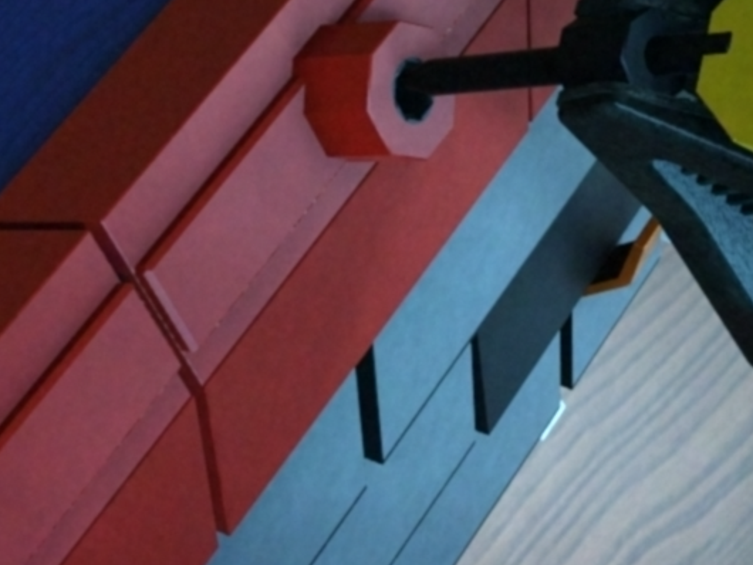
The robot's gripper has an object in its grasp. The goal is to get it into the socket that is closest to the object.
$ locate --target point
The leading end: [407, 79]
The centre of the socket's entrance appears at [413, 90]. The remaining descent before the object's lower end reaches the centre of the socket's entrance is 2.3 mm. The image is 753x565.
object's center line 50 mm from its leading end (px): [637, 58]
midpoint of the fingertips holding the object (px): [596, 51]
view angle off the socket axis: 51°
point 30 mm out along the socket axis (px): [562, 84]
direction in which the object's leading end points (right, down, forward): [-0.64, -0.01, 0.77]
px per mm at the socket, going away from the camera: 3.9
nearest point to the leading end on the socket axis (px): [424, 90]
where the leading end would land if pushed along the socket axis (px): [397, 80]
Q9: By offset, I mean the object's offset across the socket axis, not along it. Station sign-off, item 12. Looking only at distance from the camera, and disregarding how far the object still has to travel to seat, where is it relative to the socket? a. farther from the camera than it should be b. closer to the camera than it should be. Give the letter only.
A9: b
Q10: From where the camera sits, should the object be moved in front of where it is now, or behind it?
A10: behind
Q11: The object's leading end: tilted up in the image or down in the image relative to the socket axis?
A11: down
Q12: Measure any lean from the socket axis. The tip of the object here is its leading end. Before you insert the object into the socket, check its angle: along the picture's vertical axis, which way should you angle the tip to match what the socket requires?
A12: Up
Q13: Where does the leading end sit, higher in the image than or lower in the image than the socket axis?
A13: higher
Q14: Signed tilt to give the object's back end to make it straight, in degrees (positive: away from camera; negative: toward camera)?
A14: +8°
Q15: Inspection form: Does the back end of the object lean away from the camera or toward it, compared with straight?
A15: The back end leans 8° toward the camera.
